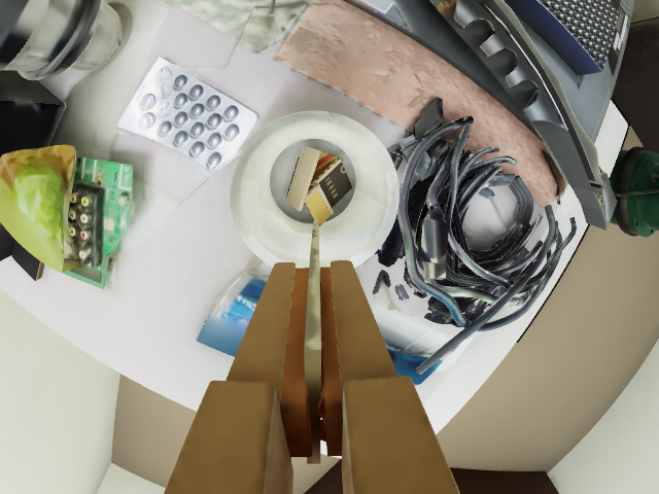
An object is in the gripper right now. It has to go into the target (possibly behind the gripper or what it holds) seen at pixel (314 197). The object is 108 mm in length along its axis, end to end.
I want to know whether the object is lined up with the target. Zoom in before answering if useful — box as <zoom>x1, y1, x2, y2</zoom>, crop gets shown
<zoom>120, 40, 450, 370</zoom>
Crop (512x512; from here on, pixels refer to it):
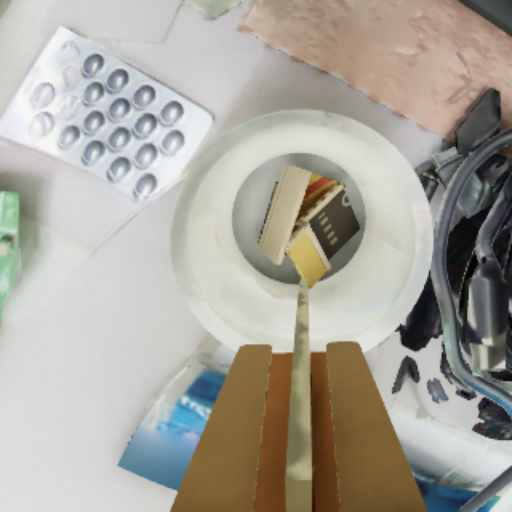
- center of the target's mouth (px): [302, 243]
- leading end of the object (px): [304, 280]
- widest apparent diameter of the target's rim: 255 px
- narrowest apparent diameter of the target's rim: 250 px
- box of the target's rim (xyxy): [174, 114, 427, 363]
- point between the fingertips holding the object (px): [301, 389]
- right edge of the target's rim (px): [429, 243]
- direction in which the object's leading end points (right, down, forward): [-0.04, -0.28, 0.96]

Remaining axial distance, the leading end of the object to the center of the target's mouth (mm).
Hard to tell when looking along the axis: probably 11 to 27 mm. A look from the side would help.

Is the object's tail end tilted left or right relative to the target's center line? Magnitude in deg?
left, 2 deg

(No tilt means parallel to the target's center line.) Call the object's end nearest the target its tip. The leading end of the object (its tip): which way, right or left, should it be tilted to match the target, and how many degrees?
Left, 2°

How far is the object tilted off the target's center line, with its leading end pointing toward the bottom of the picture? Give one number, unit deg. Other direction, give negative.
1

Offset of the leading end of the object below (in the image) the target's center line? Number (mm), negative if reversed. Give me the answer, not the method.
9
